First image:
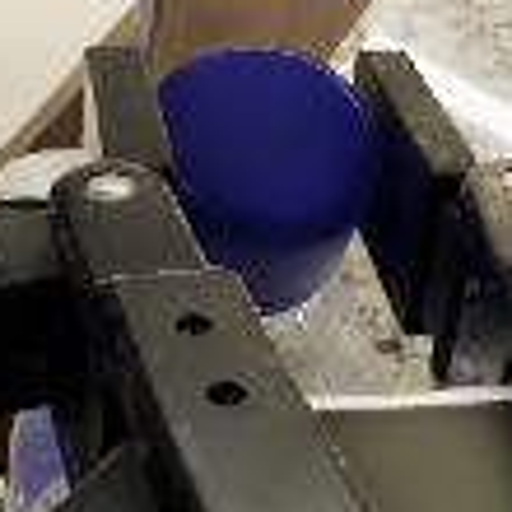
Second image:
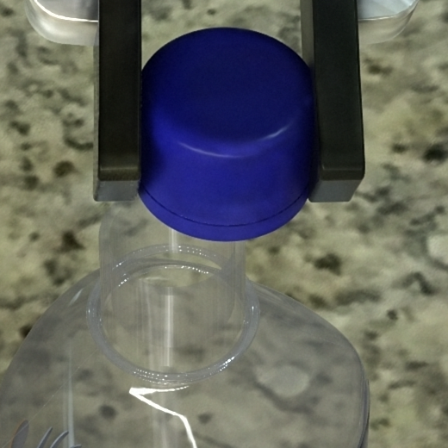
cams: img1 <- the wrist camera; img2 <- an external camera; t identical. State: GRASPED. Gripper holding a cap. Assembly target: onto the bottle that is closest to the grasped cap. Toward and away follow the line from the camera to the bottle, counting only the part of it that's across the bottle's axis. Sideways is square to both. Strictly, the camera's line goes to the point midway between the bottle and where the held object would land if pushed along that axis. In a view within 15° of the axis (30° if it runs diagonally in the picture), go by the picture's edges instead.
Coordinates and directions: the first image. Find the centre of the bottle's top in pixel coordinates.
(274, 284)
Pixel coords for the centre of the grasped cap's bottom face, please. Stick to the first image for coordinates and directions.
(238, 220)
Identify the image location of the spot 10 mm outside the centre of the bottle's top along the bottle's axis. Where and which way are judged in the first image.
(289, 249)
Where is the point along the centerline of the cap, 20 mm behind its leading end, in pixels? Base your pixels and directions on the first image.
(263, 138)
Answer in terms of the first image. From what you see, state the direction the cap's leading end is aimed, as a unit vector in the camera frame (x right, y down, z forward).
[-0.03, 0.64, 0.77]
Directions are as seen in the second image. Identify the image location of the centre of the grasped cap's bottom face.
(222, 175)
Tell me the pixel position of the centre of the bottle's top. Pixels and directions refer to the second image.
(172, 237)
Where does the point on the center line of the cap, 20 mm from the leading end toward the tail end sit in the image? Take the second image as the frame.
(227, 93)
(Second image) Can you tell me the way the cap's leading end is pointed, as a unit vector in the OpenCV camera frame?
[-0.04, 0.68, 0.73]
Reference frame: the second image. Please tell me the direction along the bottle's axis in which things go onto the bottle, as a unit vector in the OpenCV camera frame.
[-0.02, 0.66, 0.75]
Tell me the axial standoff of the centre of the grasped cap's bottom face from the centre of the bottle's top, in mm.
16.7 mm
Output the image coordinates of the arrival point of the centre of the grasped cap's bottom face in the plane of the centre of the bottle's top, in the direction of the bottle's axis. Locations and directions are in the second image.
(221, 238)
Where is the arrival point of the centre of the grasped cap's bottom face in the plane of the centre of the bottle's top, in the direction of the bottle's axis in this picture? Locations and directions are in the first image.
(218, 281)
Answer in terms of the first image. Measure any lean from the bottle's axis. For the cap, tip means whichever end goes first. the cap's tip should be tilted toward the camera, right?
yes
